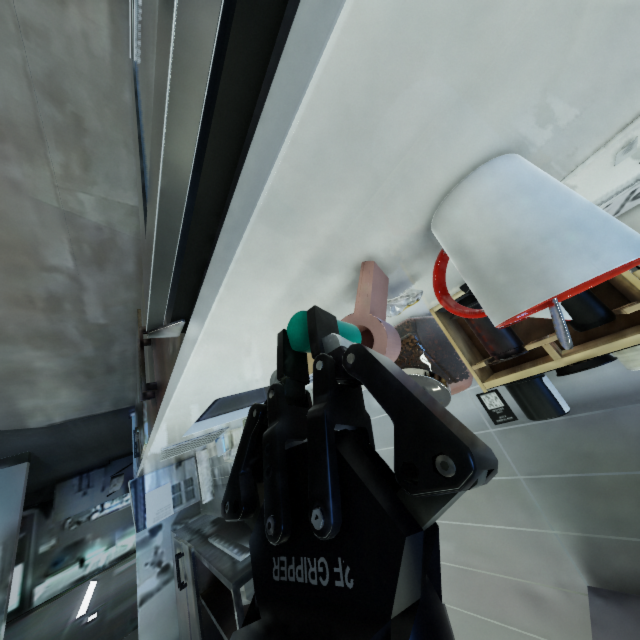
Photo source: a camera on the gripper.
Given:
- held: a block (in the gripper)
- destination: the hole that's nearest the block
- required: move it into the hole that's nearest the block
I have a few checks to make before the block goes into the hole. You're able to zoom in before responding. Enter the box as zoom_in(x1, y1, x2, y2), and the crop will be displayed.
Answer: zoom_in(270, 280, 410, 420)
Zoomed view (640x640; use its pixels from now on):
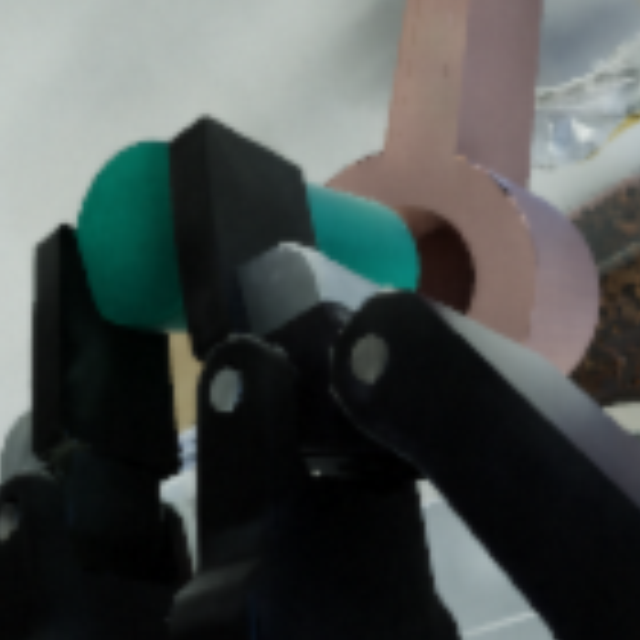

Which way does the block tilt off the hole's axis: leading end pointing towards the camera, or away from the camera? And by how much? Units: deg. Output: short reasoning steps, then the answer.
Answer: If it were straight, the block would be seen about 25° from end-on
It's seen about 32° from end-on
Its back end leans 32 - 25 = 7° away from the camera, so its leading end points towards the camera
Answer: towards, 7°

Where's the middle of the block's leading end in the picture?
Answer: (355, 271)

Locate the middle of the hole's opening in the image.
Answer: (402, 278)

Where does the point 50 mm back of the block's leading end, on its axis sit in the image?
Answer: (186, 240)

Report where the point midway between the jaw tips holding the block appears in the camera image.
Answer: (159, 206)

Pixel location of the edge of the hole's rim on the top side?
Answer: (414, 205)

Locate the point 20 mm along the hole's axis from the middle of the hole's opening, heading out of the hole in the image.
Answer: (364, 271)

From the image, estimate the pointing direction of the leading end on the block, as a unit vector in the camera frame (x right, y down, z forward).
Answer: [0.62, 0.16, 0.76]

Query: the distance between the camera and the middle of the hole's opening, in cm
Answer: 21.8 cm

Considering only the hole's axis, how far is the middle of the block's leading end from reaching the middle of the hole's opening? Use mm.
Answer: Can't tell exactly at this size: about 7 to 30 mm. A closer look would help.

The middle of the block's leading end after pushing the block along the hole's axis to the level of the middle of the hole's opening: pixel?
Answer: (403, 280)

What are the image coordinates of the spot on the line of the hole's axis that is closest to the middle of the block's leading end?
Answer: (353, 269)
